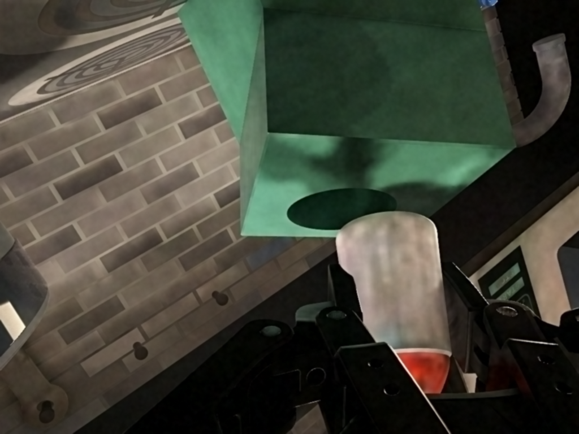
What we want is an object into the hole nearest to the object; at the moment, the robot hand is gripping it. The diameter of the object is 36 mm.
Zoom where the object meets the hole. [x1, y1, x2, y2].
[220, 104, 550, 434]
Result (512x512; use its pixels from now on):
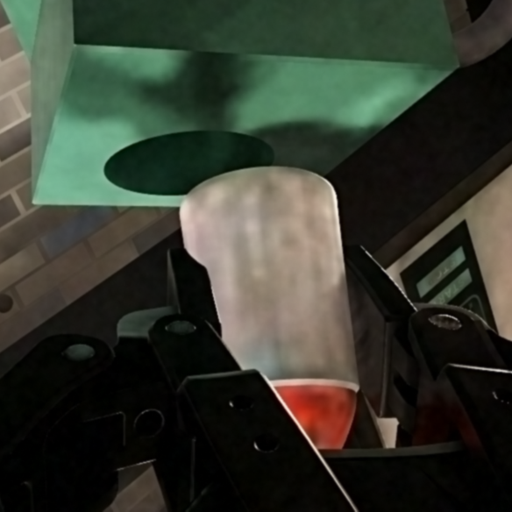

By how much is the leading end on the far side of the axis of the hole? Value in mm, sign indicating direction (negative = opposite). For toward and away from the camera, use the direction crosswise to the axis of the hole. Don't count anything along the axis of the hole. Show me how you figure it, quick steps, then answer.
Leading end at x=255, y=197, hole at x=188, y=166
Gap along the axis ≈ 5.9 mm
Pushed straight in, it lands at x=252, y=174
Its miss has a component of 14.6 px away from the camera
Scale that way ≈ 1.54 px/mm
Offset = 14.6 / 1.54 = 9.5 mm
Final answer: 9.5

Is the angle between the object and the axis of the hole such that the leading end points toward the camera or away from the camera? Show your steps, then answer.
If it were straight, the object would be seen about 71° from end-on
It's seen about 66° from end-on
Its tail end leans 71 - 66 = 5° toward the camera, so its leading end points away from the camera
Final answer: away

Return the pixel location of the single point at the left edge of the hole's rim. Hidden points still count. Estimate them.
x=105, y=175

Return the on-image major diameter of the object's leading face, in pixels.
154 px

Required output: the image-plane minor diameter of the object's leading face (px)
61 px

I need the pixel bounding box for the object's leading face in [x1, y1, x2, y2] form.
[179, 162, 333, 226]

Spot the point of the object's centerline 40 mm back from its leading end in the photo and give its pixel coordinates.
x=277, y=369

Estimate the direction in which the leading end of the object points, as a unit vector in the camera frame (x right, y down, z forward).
[-0.03, -0.89, 0.45]

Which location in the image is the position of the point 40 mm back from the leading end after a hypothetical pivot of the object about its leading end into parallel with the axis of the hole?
x=278, y=372
